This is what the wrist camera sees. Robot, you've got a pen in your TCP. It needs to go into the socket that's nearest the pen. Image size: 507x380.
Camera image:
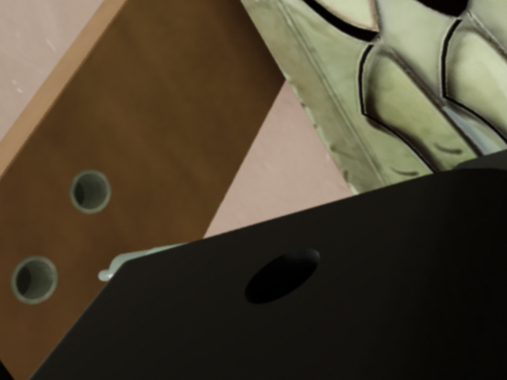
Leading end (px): (100, 276)
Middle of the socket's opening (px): (34, 279)
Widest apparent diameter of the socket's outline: 41 px
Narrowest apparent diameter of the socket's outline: 36 px
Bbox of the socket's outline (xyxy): [15, 260, 53, 299]
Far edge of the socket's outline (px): (53, 278)
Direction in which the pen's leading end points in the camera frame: [-0.83, 0.22, 0.51]
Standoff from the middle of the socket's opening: 22.7 mm
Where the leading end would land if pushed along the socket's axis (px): (47, 278)
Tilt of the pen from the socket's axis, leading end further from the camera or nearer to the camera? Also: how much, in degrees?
9° nearer
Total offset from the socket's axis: 2.7 mm
